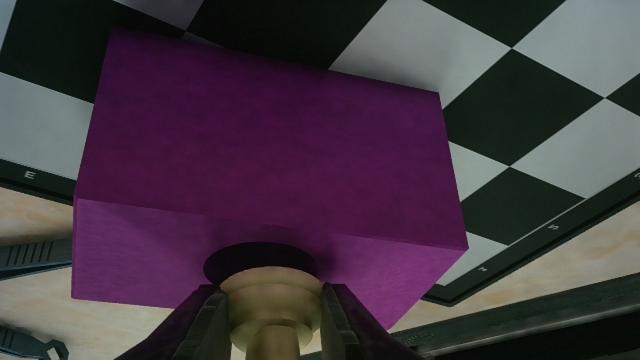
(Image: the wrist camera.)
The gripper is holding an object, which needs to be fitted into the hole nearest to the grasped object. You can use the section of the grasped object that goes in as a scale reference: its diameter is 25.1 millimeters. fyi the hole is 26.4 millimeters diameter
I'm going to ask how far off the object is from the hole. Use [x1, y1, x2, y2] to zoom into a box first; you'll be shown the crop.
[130, 110, 380, 360]
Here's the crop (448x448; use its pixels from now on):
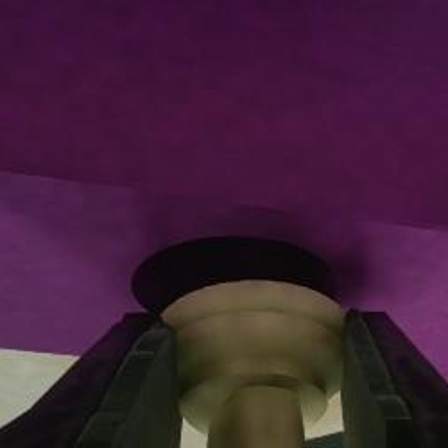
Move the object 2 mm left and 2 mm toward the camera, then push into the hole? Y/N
No. Tilt the object's rear end 2.8° away from the camera, pivoting on its leading end. Then make that move, and push it straight in.
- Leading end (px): (253, 329)
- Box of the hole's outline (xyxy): [131, 235, 338, 333]
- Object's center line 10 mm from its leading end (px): (253, 402)
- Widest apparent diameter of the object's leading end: 198 px
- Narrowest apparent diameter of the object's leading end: 97 px
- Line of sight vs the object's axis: 61.1°
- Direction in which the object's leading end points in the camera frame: [-0.05, -0.78, 0.62]
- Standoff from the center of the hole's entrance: 5 mm
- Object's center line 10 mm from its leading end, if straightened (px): (252, 404)
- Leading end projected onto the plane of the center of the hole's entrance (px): (254, 294)
